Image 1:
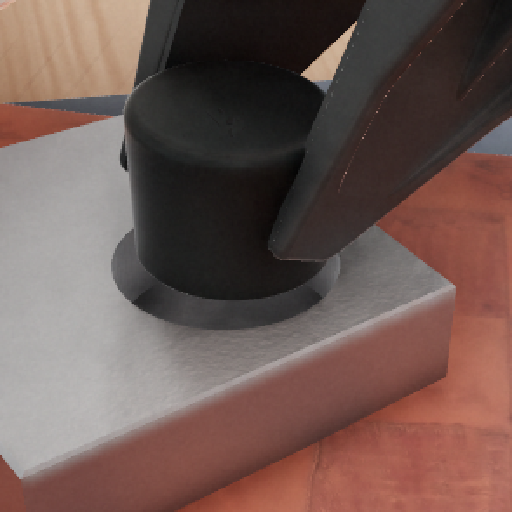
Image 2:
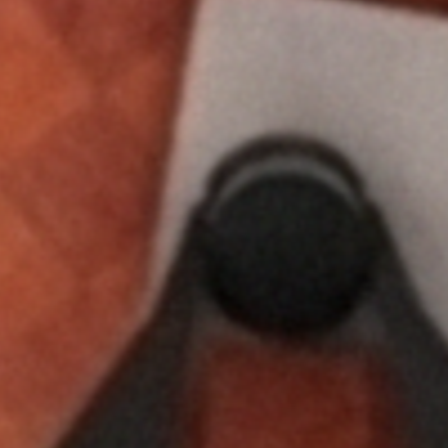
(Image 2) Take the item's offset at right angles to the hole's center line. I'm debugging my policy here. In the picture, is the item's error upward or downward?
Downward

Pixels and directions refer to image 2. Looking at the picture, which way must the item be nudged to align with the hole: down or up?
Up
